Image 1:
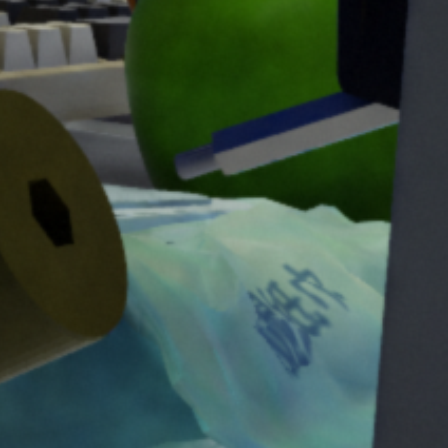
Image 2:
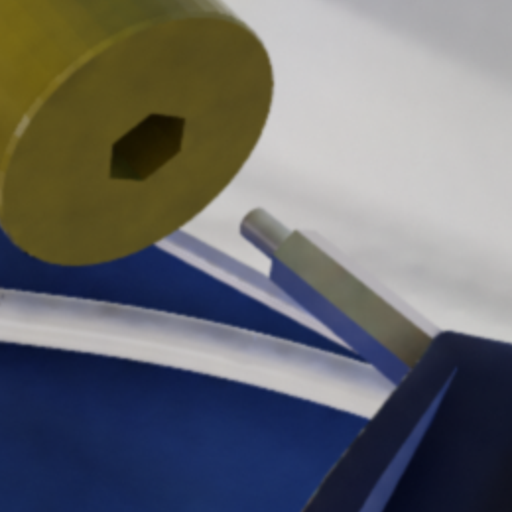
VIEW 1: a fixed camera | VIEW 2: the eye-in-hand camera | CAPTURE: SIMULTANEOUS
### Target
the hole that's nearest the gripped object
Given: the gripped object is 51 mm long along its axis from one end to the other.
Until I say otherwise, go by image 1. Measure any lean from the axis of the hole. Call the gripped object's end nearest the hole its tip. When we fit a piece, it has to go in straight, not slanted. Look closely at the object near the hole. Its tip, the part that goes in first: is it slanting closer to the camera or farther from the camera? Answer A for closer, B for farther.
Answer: A

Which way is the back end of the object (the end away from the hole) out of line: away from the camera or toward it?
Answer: Away from the camera

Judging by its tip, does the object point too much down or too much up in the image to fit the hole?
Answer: up

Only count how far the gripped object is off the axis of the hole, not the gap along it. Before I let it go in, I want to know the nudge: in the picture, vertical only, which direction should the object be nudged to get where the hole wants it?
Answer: Up

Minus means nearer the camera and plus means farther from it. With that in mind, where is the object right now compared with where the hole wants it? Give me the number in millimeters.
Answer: +2.9 mm

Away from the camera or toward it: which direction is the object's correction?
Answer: Toward the camera.

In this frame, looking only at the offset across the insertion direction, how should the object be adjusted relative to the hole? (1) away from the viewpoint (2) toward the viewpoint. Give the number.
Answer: 2
